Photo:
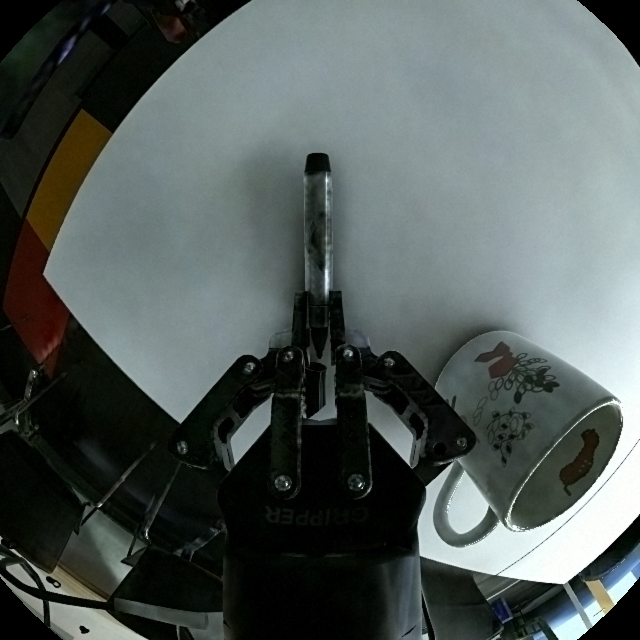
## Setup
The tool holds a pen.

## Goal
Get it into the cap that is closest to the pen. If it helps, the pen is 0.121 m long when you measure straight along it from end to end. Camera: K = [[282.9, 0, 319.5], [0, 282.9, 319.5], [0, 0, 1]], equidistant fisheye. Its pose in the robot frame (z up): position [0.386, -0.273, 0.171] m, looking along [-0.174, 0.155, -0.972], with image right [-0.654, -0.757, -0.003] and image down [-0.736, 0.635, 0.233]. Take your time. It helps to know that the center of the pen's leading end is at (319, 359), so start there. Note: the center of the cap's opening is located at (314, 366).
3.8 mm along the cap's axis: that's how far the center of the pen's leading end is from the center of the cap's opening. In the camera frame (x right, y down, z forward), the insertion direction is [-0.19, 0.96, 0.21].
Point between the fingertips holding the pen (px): (318, 302)
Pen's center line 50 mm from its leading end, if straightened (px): (335, 279)
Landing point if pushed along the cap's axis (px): (318, 364)

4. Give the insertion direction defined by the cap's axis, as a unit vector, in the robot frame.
[-0.62, 0.78, 0.02]

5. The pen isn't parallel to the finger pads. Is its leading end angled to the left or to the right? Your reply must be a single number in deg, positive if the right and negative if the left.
-1

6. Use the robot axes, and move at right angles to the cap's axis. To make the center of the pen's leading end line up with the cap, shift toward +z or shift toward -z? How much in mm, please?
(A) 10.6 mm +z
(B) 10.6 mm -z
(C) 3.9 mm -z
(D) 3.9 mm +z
D

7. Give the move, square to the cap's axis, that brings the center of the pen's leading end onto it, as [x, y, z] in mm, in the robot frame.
[1.9, 1.4, 3.9]

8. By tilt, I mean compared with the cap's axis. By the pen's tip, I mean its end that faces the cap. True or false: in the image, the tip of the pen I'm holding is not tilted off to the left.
True

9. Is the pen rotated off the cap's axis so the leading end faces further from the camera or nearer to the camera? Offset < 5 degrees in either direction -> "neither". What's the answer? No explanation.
Further

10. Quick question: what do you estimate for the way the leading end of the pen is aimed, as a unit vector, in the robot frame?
[-0.76, 0.65, -0.09]
